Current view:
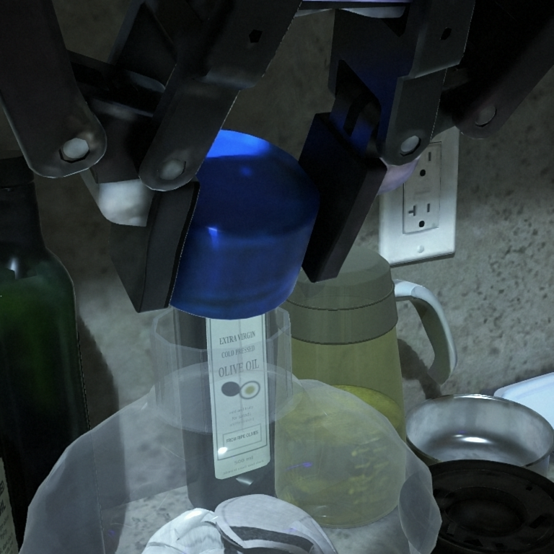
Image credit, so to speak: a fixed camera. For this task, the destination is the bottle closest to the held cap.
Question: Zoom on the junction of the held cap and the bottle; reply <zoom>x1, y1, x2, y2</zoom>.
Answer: <zoom>50, 80, 370, 400</zoom>
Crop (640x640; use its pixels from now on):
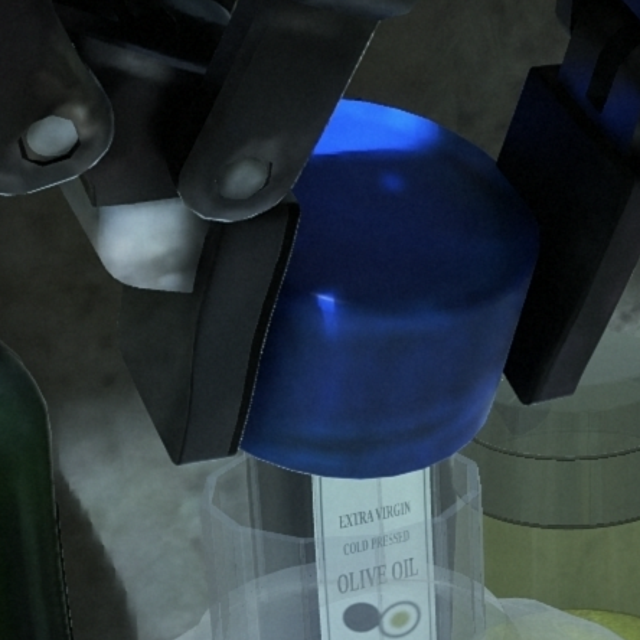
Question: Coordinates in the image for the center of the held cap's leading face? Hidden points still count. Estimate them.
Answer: (328, 364)
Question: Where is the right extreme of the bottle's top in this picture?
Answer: (483, 474)
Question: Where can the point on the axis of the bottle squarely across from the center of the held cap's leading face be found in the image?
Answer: (334, 364)
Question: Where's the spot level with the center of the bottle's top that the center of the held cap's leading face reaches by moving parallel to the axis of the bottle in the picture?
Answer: (336, 483)
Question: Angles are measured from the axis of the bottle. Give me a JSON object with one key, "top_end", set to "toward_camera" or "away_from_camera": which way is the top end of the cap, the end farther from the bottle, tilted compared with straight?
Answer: {"top_end": "toward_camera"}
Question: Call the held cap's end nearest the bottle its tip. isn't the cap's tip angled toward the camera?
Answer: no
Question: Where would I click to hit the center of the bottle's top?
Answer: (341, 483)
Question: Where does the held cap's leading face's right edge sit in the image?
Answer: (491, 381)
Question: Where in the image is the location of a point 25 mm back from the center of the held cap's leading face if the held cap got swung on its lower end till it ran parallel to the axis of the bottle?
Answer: (316, 167)
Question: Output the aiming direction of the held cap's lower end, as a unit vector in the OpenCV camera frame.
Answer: [-0.22, 0.73, 0.64]
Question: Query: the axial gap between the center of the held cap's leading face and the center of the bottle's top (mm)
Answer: 16.1 mm
